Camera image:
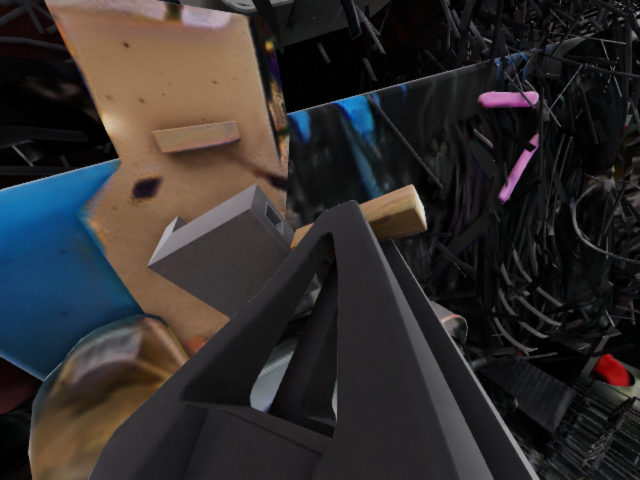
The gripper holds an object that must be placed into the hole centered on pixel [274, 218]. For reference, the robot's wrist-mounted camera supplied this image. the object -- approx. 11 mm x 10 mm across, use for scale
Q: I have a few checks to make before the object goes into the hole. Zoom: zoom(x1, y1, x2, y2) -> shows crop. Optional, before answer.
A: zoom(240, 160, 390, 310)
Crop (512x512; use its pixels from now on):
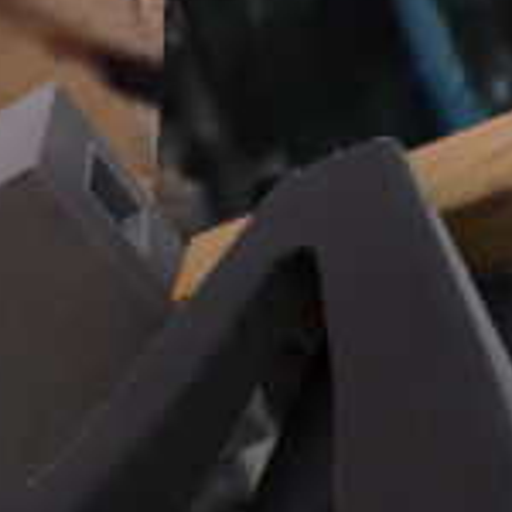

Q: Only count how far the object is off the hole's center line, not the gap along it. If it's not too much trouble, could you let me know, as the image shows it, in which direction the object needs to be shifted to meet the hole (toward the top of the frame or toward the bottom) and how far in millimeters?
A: Toward the top of the frame, 15 mm

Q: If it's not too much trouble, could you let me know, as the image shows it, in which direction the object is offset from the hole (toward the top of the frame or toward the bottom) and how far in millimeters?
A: Toward the bottom of the frame, 15 mm

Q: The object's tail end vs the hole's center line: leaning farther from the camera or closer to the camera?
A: closer

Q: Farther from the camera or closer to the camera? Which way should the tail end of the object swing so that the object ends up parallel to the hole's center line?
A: farther

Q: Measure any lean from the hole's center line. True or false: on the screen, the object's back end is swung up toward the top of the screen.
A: False

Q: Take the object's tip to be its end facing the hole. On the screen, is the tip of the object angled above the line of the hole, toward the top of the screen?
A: Yes

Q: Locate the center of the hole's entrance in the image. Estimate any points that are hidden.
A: (118, 201)

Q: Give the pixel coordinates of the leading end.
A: (209, 291)

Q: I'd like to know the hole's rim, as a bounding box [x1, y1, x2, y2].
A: [88, 146, 144, 257]

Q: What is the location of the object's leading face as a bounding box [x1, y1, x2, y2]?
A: [168, 235, 244, 347]

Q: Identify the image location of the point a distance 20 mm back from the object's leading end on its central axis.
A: (341, 248)

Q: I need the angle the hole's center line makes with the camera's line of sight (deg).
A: 72

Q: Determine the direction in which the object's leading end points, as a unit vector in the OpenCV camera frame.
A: [-0.78, 0.25, 0.58]

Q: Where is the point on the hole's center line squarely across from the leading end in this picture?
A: (156, 180)

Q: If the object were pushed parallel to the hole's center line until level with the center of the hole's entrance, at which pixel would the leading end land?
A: (170, 311)

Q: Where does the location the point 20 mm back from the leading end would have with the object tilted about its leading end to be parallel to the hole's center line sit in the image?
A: (352, 219)
